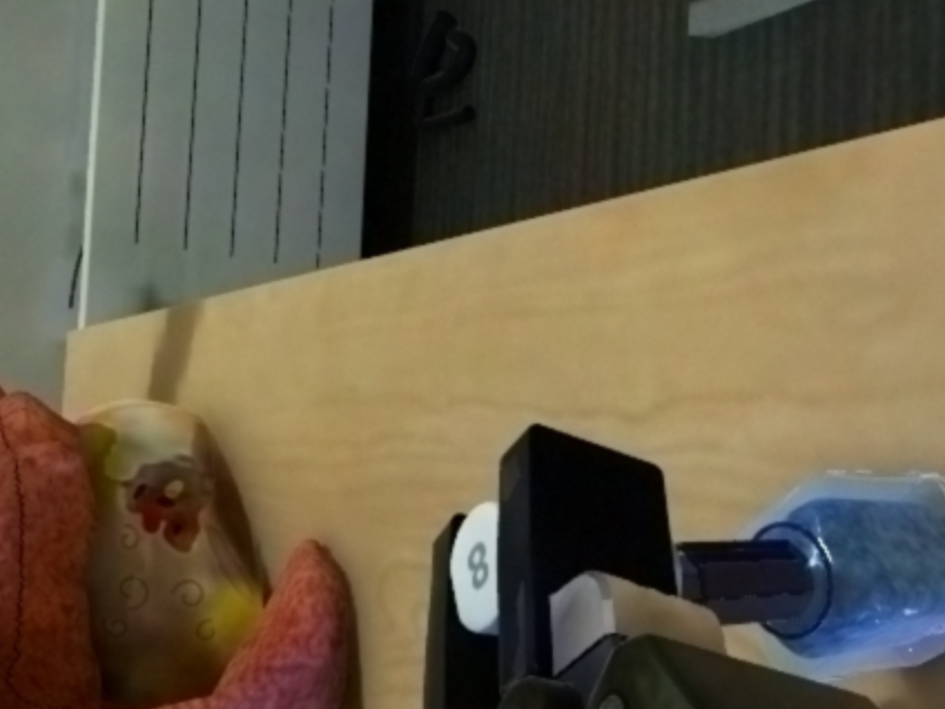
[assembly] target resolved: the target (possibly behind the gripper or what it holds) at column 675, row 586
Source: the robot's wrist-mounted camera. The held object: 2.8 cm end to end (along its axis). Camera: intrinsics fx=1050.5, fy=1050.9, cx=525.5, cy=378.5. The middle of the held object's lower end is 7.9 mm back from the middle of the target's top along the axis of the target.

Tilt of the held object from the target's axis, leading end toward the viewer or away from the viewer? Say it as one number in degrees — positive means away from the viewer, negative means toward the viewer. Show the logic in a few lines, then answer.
If it were straight, the held object would be seen about 48° from end-on
It's seen about 52° from end-on
Its back end leans 52 - 48 = 4° away from the viewer, so its leading end points toward the viewer
So: -4
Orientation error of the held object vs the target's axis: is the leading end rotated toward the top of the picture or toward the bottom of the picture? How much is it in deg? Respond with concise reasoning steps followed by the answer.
Leading end at [643, 583]
20 mm back along its center line: [526, 570]
If it were straight, that would be at [531, 589]
The difference has a component of 19.5 px toward the top of the picture
At about 7.53 px/mm, that's 19.5 / 7.53 = 2.6 mm
Its back end leans asin(2.6 / 20) = 7° that way, so its leading end points toward the bottom of the picture
So: down, 7°
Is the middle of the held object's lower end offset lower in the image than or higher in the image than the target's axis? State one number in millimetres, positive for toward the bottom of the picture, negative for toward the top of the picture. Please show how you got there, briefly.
Leading end at [643, 583], target at [675, 586]
Gap along the axis ≈ 7.9 mm
Pushed straight on, it lands at [682, 580]
Its miss has a component of 5.2 px toward the top of the picture
Scale that way ≈ 6.8 px/mm
Offset = 5.2 / 6.8 = 0.8 mm
So: -0.8
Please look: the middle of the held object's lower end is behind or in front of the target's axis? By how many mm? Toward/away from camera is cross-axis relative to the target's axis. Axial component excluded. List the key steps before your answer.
Leading end at [643, 583], target at [675, 586]
Gap along the axis ≈ 7.9 mm
Pushed straight on, it lands at [682, 580]
Its miss has a component of 7.4 px toward the viewer
Scale that way ≈ 4.62 px/mm
Offset = 7.4 / 4.62 = 1.6 mm
So: in front, 1.6 mm
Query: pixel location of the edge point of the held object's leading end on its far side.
[606, 585]
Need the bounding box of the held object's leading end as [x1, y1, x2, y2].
[606, 521, 682, 645]
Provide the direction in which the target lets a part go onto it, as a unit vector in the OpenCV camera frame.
[0.81, 0.07, 0.58]
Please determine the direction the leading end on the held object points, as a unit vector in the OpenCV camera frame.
[0.85, 0.18, 0.50]
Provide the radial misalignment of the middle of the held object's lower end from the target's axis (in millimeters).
1.8 mm
